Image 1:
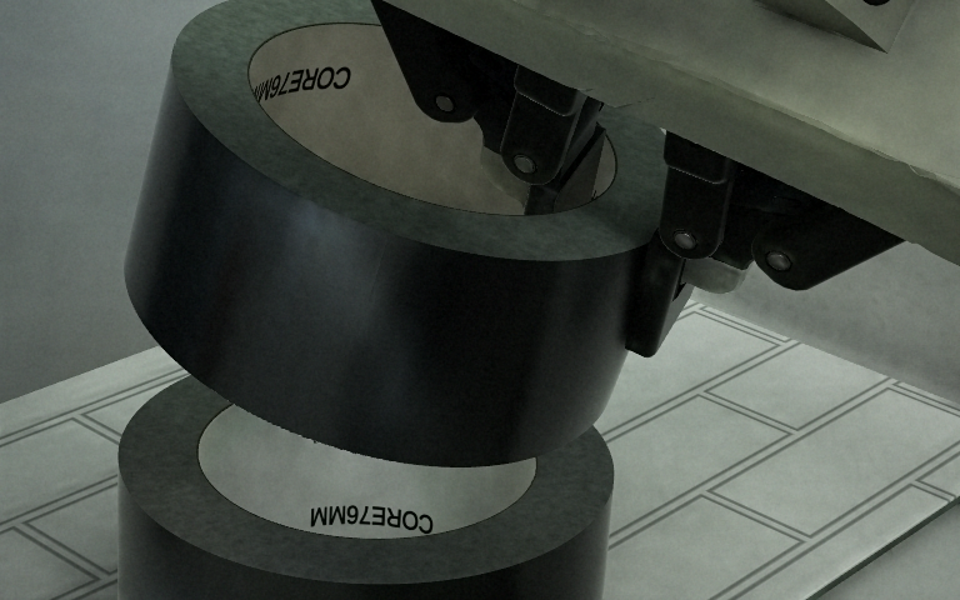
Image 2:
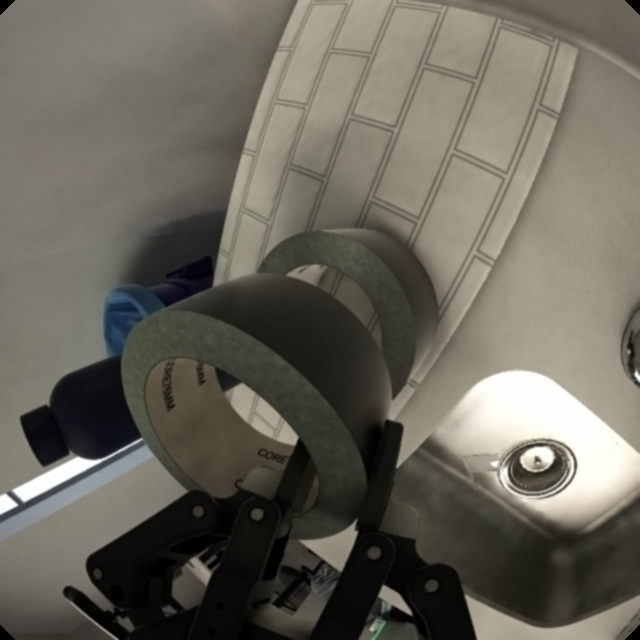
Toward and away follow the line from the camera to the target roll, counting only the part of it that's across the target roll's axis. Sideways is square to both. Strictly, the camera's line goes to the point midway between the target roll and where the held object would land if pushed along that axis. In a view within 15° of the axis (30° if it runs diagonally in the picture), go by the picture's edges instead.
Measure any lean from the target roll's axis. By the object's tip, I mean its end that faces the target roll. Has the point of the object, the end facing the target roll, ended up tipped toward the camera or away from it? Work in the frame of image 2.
Away from it

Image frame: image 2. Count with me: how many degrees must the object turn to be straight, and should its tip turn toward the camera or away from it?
9.5 degrees, toward the camera.

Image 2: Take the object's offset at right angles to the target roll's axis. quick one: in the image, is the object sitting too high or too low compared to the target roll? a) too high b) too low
b

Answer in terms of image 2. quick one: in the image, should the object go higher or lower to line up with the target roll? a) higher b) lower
a

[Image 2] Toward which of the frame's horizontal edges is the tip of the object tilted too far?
Toward the top edge

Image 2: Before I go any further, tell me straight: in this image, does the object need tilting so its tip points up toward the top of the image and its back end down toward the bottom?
No

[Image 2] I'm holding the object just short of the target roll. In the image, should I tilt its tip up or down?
Down
